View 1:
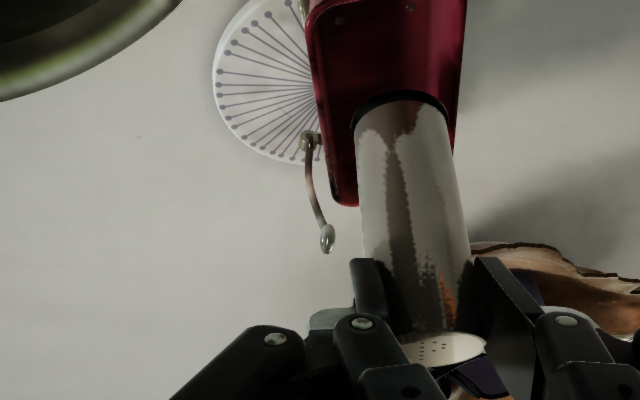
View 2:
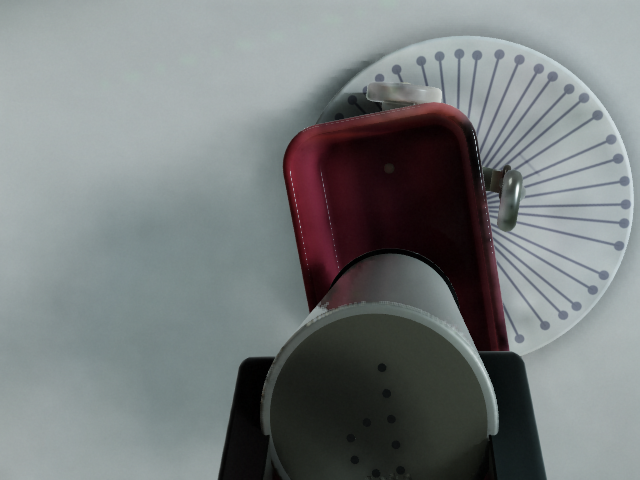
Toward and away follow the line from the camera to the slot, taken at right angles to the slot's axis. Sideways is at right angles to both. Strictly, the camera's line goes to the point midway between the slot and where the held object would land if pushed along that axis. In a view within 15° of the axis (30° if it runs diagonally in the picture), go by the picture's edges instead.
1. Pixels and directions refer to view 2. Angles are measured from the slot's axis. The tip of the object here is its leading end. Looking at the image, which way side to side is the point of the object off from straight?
Left
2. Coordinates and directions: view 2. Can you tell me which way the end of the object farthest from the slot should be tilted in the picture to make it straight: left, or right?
Left
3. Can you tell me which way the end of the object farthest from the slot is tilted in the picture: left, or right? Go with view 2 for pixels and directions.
Right
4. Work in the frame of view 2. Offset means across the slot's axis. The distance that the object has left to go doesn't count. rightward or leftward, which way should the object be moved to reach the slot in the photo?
rightward
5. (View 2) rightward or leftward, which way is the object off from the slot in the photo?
leftward
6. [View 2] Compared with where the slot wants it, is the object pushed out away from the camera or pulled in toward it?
Pushed out
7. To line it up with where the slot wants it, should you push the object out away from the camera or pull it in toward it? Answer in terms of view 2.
Pull in
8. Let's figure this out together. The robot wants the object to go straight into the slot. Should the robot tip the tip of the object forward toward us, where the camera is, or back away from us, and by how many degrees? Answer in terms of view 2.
Forward toward us, 7 degrees.
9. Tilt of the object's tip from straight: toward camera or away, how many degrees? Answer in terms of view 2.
Away, 7°
